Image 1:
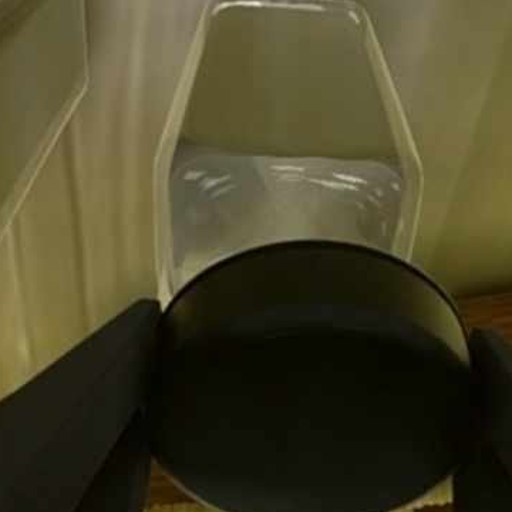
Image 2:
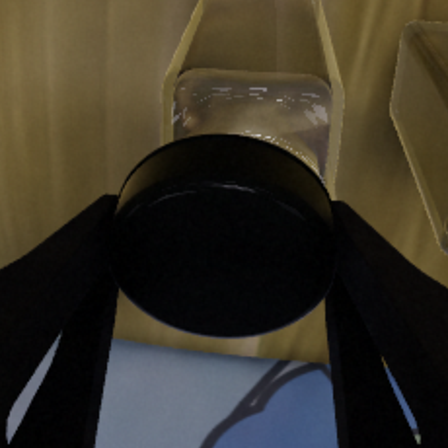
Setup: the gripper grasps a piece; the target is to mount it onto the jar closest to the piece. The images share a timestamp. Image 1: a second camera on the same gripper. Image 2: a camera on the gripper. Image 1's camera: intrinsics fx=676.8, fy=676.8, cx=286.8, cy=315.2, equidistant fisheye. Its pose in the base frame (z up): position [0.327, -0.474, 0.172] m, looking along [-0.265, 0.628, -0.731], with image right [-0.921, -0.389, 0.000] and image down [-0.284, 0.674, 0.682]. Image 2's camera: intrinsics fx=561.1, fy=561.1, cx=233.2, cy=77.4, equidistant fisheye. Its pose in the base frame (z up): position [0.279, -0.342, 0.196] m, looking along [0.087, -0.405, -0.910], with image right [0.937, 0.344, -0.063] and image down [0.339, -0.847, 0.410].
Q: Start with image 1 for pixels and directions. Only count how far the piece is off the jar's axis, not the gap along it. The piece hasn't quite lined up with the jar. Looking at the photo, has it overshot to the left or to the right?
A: It has overshot to the right.

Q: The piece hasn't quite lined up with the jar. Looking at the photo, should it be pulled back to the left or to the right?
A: It should be pulled back to the left.

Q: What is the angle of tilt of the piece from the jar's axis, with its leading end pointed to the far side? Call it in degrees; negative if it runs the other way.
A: 2

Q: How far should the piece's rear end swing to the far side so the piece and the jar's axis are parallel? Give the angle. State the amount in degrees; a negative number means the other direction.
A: 2
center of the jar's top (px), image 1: [281, 348]
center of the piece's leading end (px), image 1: [309, 368]
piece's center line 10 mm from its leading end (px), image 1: [311, 424]
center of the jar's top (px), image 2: [245, 209]
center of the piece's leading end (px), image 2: [224, 224]
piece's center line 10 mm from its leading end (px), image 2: [221, 259]
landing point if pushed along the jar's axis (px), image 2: [226, 211]
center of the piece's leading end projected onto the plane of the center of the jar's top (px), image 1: [309, 345]

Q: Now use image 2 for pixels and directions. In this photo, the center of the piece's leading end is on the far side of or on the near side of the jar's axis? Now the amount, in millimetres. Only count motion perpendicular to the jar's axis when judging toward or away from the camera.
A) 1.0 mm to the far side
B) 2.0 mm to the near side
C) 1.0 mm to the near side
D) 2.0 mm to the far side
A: A

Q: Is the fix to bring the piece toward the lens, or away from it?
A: Toward the lens, 1.0 mm.
